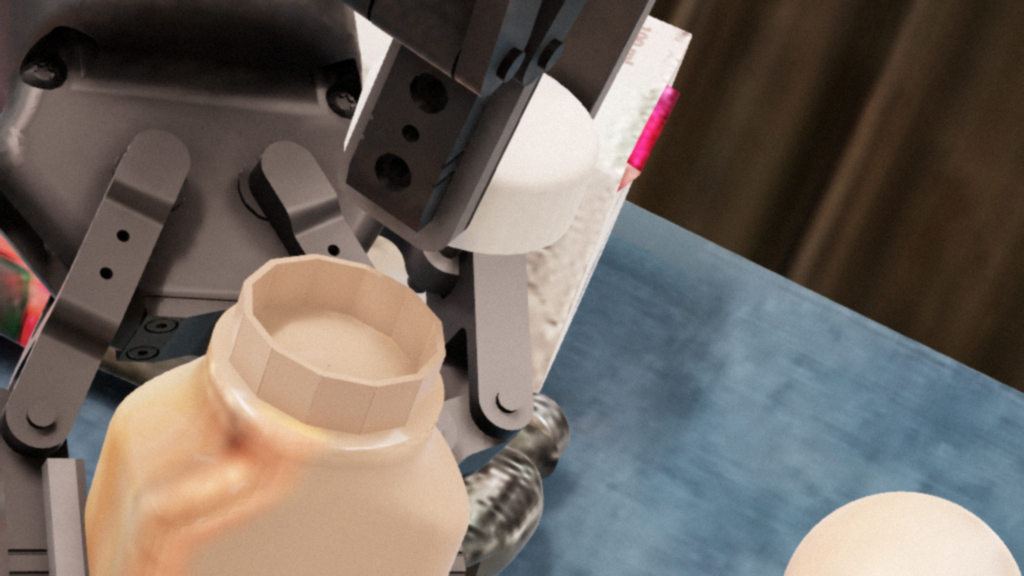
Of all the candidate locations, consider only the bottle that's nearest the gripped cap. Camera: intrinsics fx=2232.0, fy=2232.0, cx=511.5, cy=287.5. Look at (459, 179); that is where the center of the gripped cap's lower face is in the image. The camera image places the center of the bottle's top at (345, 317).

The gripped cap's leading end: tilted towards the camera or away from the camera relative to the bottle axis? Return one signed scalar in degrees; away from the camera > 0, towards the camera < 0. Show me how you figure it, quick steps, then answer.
Leading end at (459, 179)
10 mm back along its center line: (476, 132)
If it were straight, that would be at (477, 131)
The difference has a component of 1.6 px towards the camera
At about 2.88 px/mm, that's 1.6 / 2.88 = 0.6 mm
Its rear end leans asin(0.6 / 10) = 3° that way, so its leading end points away from the camera
Answer: 3
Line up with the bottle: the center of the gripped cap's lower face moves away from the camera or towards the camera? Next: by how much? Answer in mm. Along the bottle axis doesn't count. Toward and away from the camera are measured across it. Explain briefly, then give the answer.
Leading end at (459, 179), bottle at (345, 317)
Gap along the axis ≈ 19.7 mm
Pushed straight on, it lands at (425, 271)
Its miss has a component of 71.0 px away from the camera
Scale that way ≈ 3.23 px/mm
Offset = 71.0 / 3.23 = 22.0 mm
Answer: 22.0 mm towards
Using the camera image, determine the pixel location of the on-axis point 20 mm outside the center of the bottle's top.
(379, 221)
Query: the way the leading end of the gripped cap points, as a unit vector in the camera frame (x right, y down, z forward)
[-0.30, 0.76, 0.58]
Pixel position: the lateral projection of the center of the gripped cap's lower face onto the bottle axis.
(379, 222)
